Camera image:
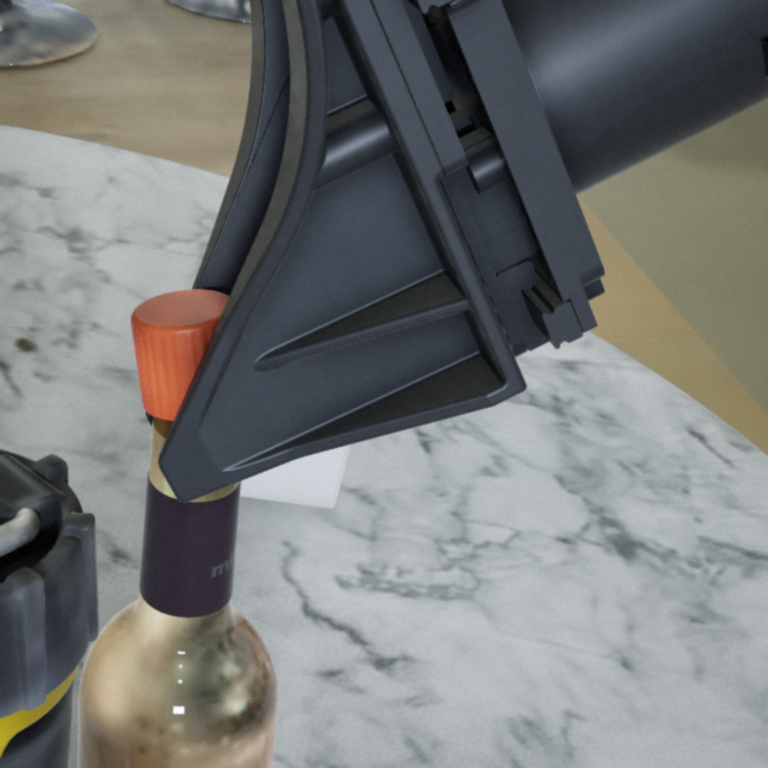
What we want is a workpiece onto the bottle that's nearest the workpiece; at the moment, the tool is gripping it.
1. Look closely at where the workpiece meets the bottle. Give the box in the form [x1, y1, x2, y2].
[100, 290, 300, 490]
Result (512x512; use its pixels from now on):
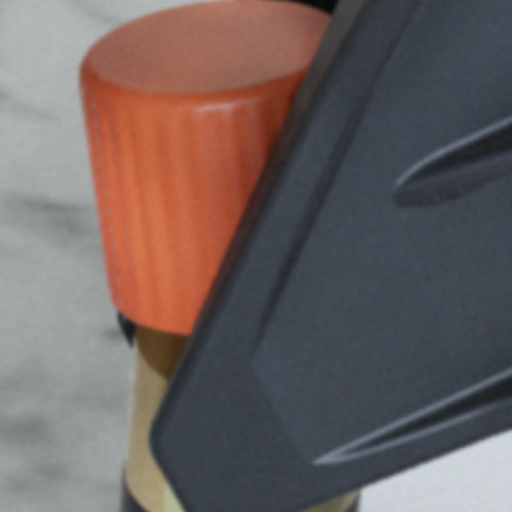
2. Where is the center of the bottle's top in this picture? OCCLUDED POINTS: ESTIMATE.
[252, 338]
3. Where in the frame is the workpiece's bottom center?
[245, 276]
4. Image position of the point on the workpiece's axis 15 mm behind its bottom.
[223, 119]
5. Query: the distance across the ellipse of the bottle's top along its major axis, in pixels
234 px
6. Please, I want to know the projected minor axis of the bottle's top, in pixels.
124 px
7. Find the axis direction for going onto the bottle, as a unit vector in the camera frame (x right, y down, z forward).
[-0.12, 0.86, 0.50]
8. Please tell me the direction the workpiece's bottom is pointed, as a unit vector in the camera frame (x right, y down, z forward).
[0.08, 0.90, 0.42]
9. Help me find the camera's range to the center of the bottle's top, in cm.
37.2 cm
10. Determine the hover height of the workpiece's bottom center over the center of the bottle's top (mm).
5 mm
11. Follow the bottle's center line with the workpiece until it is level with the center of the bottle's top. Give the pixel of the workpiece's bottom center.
[242, 325]
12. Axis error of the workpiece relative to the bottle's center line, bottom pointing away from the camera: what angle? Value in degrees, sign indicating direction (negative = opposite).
-6
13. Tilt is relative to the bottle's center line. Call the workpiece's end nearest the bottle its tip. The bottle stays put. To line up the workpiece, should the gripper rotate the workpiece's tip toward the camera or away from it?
Rotate the tip 6° away from the camera.
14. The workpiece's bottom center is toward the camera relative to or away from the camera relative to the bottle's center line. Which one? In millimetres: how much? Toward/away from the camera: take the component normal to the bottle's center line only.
Away, 2 mm
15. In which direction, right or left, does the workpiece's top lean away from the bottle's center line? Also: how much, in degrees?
Left, 11°
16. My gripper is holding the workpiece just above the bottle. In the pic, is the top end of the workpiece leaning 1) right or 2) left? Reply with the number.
2
